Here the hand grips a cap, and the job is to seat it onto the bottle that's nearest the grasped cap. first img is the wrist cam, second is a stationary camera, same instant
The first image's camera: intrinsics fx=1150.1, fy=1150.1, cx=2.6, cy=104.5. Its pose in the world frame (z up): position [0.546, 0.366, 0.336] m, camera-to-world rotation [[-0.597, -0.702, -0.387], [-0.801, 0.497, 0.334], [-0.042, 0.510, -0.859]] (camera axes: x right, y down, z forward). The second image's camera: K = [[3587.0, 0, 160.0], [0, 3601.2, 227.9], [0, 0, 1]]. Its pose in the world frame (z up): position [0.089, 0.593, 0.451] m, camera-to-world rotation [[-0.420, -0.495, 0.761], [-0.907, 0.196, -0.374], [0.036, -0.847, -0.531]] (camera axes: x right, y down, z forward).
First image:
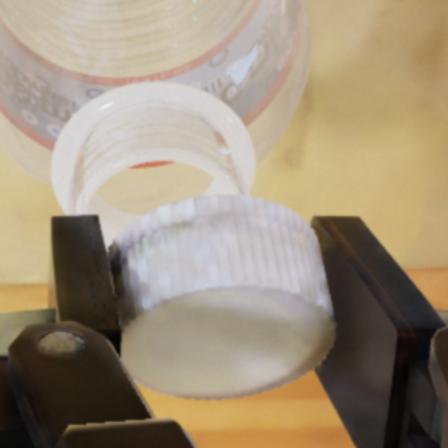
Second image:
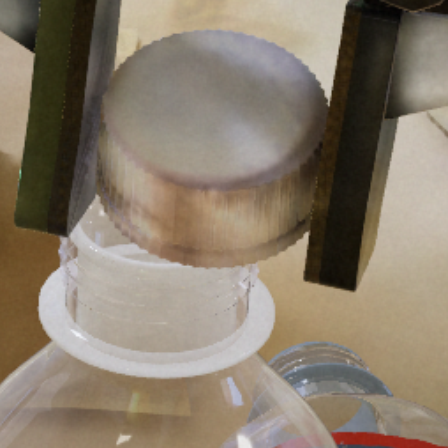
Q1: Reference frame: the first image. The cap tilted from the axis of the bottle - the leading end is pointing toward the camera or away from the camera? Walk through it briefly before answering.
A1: Leading end at (209, 258)
10 mm back along its center line: (219, 318)
If it were straight, that would be at (218, 304)
The difference has a component of 15.8 px away from the camera
At about 5.64 px/mm, that's 15.8 / 5.64 = 2.8 mm
Its rear end leans asin(2.8 / 10) = 16° that way, so its leading end points toward the camera
Answer: toward

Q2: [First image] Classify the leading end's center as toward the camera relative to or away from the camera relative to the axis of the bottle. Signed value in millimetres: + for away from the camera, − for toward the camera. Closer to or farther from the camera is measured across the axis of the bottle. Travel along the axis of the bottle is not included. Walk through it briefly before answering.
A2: The first image: leading end at (209, 258), bottle at (159, 223)
The second image: leading end at (210, 184), bottle at (161, 219)
Let g be the gap along the axis, d the offset away from the first image's camera, and s the offset to the right in the first image
s ≈ 6.4 mm
In the first image it looks 5.7 mm out along the axis: 0.6 g + 0.8 d - 0.02 s = 5.7
In the second image it looks 4.8 mm out along the axis: 0.85 g - 0.53 d + 0.01 s = 4.8
Solving: g = 6.9 mm, d = 2.1 mm
Answer: +2.1

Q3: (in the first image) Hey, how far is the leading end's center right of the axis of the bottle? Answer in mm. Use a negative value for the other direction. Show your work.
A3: Leading end at (209, 258), bottle at (159, 223)
Gap along the axis ≈ 7.0 mm
Pushed straight on, it lands at (204, 229)
Its miss has a component of 43.4 px right
Scale that way ≈ 6.83 px/mm
Offset = 43.4 / 6.83 = 6.4 mm
Answer: +6.4
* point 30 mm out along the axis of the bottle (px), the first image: (177, 367)
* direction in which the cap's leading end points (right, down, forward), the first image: [-0.01, -0.73, 0.69]
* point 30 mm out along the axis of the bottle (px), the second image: (169, 21)
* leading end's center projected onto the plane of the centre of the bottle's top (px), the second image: (208, 229)

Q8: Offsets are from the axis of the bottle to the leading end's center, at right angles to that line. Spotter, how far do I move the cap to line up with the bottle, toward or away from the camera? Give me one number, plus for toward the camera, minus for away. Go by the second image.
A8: -2.0 mm

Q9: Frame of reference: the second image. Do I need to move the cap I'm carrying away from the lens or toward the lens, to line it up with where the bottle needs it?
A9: I need to move it away from the lens.
